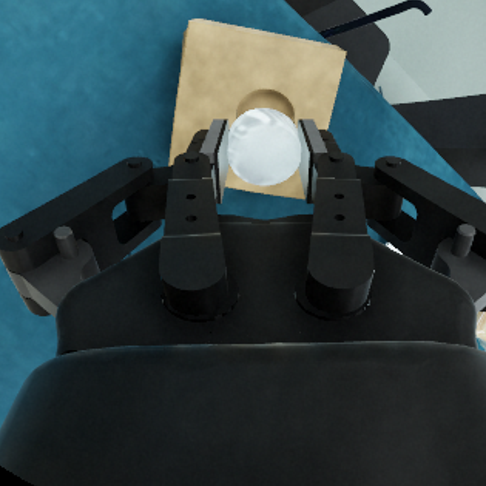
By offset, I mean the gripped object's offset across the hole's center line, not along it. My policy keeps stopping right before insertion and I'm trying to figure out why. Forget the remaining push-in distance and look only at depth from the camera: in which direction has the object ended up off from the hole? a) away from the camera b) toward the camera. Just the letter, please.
b

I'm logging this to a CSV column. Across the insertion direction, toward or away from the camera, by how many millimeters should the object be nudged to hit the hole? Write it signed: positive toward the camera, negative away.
-10.4

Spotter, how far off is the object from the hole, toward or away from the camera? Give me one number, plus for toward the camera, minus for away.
+10.4 mm
